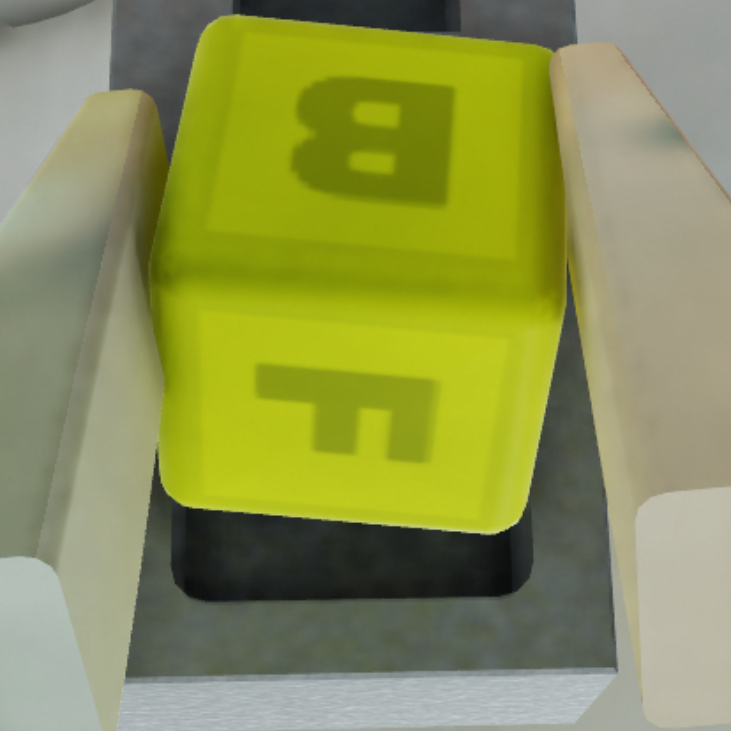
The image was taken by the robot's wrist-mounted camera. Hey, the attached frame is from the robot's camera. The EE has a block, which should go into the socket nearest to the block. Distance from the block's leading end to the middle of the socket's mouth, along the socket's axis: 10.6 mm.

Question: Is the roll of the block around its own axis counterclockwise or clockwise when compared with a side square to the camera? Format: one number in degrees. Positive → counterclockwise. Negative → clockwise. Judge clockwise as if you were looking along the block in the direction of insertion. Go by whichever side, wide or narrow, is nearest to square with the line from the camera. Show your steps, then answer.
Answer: Across its leading end, its midline runs from (189, 378) to (518, 408)
Square to the camera, that would run from (188, 381) to (518, 405)
So it's rolled about 2° clockwise
Answer: -2

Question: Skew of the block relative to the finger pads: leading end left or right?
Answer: left

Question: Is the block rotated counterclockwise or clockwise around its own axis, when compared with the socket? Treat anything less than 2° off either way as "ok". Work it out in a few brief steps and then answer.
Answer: Across its leading end, its midline runs from (189, 378) to (518, 408)
Matched to the socket, that would run from (187, 392) to (518, 395)
So it's rolled about 6° clockwise
Answer: clockwise

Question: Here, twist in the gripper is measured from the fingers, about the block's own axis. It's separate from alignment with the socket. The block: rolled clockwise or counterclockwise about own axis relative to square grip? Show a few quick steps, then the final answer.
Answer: Across its leading end, its midline runs from (189, 378) to (518, 408)
Square in the fingers, that would run from (187, 392) to (518, 394)
So it's rolled about 6° clockwise
Answer: clockwise

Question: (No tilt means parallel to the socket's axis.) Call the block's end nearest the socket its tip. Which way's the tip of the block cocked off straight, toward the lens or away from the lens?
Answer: Toward

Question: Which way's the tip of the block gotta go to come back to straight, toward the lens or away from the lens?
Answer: Away

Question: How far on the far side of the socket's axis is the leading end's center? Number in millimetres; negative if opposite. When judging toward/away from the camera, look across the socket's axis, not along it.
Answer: -0.1

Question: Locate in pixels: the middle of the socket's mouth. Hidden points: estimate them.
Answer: (351, 424)

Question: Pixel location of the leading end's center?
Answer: (354, 393)

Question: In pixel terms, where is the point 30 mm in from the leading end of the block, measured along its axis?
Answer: (370, 176)

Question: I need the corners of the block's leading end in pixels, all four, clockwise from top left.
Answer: (211, 258), (522, 288), (514, 545), (163, 513)

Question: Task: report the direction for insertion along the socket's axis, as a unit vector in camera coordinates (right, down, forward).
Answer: [-0.08, 0.37, 0.93]

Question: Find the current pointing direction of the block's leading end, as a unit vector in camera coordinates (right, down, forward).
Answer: [-0.09, 0.67, 0.74]

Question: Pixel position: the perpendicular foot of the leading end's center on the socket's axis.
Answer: (354, 392)

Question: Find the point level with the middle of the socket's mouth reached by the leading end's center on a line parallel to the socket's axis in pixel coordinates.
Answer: (352, 425)

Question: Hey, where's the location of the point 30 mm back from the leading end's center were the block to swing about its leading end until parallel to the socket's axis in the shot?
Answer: (362, 280)
